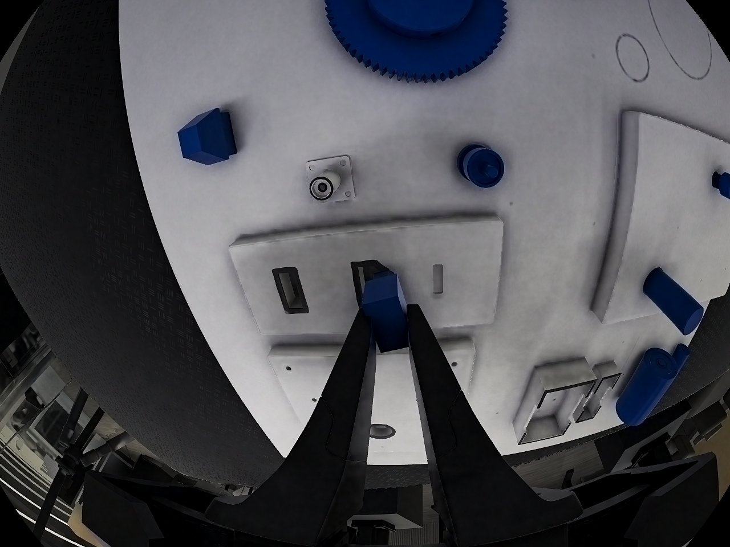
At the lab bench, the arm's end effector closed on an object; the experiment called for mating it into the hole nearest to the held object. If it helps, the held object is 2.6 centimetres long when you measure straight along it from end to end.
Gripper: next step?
Swing the object's rear end 4 degrees farther from the camera, pivoting on its leading end. Move the object 6.9 mm left and 1.0 mm farther from the camera. Then guide it straight in.
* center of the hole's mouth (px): (372, 285)
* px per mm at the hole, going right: 2.4
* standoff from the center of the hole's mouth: 2.5 mm
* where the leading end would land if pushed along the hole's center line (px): (389, 285)
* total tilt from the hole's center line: 4 degrees
